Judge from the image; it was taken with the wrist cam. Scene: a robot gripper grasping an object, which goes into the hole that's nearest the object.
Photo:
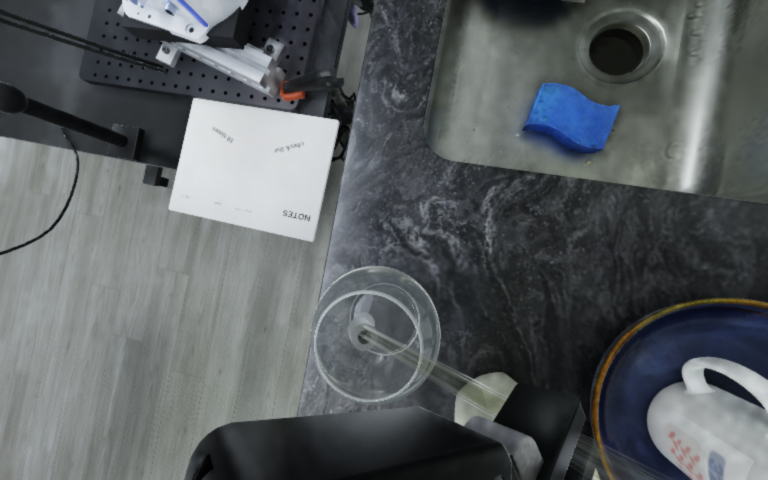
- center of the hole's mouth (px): x=364, y=337
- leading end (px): x=363, y=331
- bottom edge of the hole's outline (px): x=364, y=344
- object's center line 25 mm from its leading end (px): x=375, y=337
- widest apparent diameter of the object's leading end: 12 px
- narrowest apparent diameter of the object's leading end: 10 px
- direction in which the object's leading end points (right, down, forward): [-0.43, 0.09, 0.90]
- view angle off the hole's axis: 14.1°

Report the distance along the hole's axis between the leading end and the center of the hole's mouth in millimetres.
Hard to tell when looking along the axis: probably 0 to 28 mm. A side view would settle it.
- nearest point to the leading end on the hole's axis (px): x=365, y=339
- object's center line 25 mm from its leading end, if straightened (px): x=367, y=337
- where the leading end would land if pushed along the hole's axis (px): x=362, y=329

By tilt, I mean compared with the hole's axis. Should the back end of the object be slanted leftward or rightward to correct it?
It should be slanted leftward.

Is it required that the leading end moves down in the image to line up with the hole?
yes

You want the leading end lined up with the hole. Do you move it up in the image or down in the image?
down

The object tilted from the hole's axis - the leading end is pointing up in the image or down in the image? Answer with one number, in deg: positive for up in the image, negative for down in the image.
1.8
